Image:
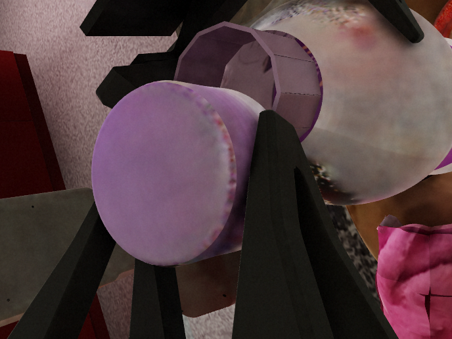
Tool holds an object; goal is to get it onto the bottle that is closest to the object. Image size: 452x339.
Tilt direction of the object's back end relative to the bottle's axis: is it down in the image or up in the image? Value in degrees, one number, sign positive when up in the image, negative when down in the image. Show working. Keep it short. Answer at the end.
Leading end at (212, 169)
20 mm back along its center line: (173, 171)
If it were straight, that would be at (165, 176)
The difference has a component of 4.9 px up in the image
At about 3.8 px/mm, that's 4.9 / 3.8 = 1.3 mm
Its back end leans asin(1.3 / 20) = 4° that way, so its leading end points down in the image
So: 4
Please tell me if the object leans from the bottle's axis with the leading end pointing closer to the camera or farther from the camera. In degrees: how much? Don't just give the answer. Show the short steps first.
Leading end at (212, 169)
20 mm back along its center line: (173, 171)
If it were straight, that would be at (165, 176)
The difference has a component of 7.6 px closer to the camera
At about 2.71 px/mm, that's 7.6 / 2.71 = 2.8 mm
Its back end leans asin(2.8 / 20) = 8° that way, so its leading end points farther from the camera
So: 8° farther
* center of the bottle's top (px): (221, 90)
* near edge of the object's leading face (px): (290, 171)
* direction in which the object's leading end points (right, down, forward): [0.54, 0.06, 0.84]
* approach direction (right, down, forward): [0.65, -0.01, 0.76]
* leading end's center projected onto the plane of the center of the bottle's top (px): (225, 167)
